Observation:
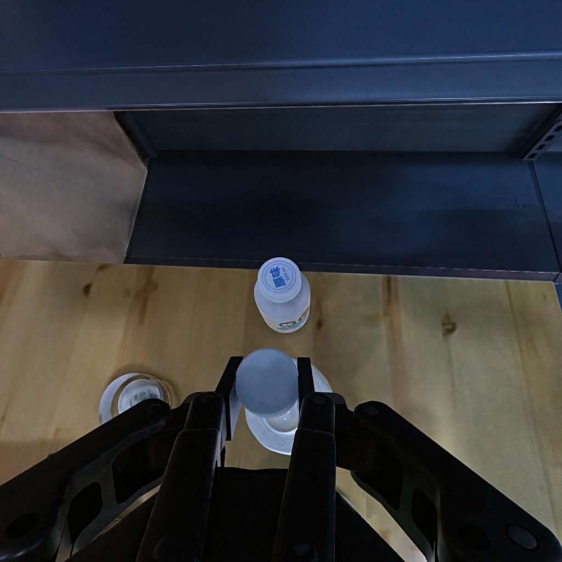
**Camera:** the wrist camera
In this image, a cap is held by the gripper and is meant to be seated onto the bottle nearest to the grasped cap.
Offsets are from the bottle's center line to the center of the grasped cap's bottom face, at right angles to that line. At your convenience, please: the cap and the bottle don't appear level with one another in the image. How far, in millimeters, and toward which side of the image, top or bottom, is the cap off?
Toward the top, 11 mm
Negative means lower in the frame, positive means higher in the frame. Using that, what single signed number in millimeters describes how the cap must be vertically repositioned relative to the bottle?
-11 mm
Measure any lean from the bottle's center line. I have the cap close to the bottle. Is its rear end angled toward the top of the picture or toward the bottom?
Top
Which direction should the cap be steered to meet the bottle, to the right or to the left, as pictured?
It should be steered to the right.
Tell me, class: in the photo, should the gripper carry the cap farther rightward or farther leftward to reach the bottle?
It should carry it farther rightward.
